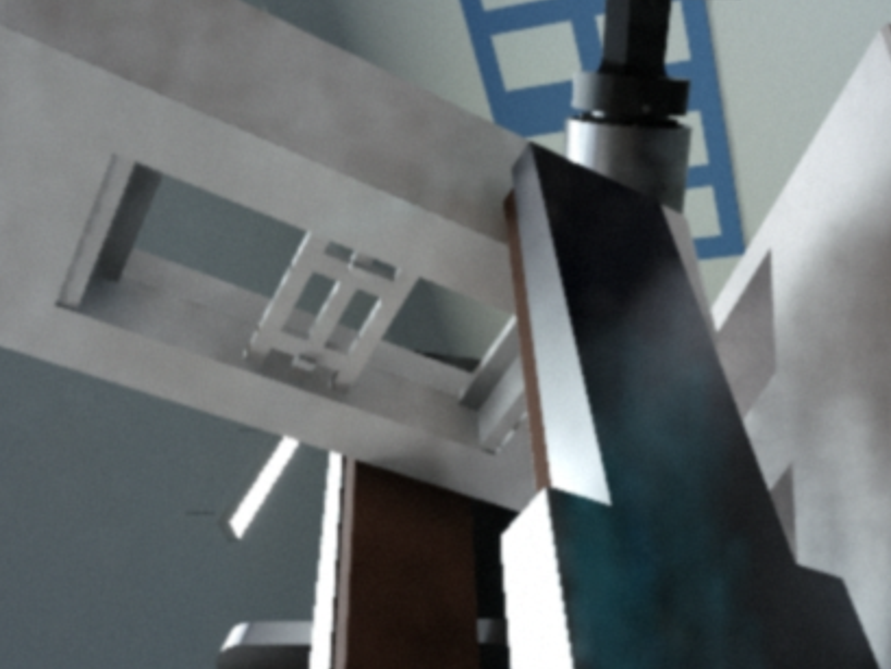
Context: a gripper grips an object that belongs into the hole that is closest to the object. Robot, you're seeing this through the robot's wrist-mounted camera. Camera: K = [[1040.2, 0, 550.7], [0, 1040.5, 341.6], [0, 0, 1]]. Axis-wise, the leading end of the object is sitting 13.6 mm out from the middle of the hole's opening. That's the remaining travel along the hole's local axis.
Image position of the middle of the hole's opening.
(705, 408)
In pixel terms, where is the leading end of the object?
(626, 377)
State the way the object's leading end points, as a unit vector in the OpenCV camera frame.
[0.85, 0.34, 0.40]
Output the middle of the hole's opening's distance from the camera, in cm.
14.3 cm
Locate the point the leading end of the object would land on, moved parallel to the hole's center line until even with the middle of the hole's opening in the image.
(724, 414)
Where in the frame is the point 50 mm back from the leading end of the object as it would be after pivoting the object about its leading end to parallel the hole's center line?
(241, 231)
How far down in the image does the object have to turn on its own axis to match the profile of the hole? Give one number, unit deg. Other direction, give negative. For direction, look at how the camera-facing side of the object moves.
3
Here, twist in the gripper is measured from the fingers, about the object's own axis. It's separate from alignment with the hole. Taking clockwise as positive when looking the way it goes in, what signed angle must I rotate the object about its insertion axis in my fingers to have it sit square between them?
3°
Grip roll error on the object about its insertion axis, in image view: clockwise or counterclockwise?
counterclockwise
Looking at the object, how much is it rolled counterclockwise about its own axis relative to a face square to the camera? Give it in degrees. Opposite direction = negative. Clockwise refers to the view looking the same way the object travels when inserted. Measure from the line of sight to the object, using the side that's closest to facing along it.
-34
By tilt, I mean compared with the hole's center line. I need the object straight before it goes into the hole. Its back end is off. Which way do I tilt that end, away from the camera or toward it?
Away from the camera.
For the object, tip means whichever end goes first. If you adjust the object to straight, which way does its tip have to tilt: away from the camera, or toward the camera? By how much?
Toward the camera, 16 degrees
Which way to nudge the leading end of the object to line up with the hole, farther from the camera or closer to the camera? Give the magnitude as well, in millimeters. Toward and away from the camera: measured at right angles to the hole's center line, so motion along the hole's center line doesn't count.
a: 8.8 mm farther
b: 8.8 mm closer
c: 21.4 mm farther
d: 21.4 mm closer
a
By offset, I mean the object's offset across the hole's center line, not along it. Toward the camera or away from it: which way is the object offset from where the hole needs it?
Toward
